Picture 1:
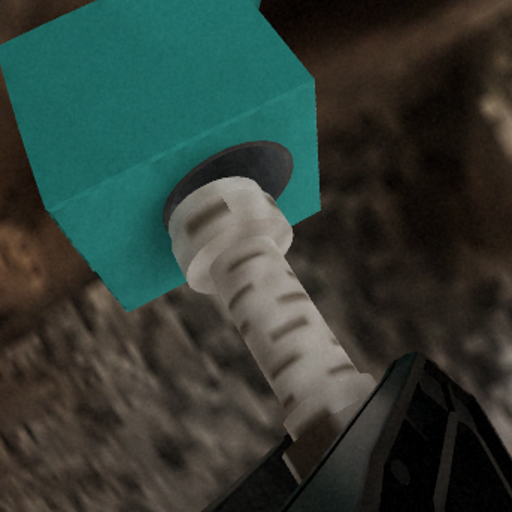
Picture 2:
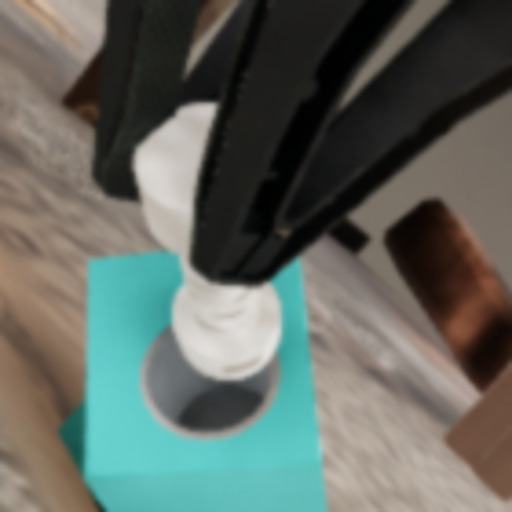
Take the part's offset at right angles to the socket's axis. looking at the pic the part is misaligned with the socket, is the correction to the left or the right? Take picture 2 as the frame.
to the left
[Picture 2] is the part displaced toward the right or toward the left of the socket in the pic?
toward the right
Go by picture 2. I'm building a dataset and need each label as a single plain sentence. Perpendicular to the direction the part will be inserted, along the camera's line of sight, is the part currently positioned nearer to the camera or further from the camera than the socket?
It is positioned further from the camera.
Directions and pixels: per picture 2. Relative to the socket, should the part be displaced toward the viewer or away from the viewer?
Toward the viewer
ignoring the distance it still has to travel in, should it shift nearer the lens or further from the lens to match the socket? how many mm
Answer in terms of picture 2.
nearer the lens, 3 mm
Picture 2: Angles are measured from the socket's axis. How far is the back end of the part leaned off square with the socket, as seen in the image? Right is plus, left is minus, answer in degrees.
3°
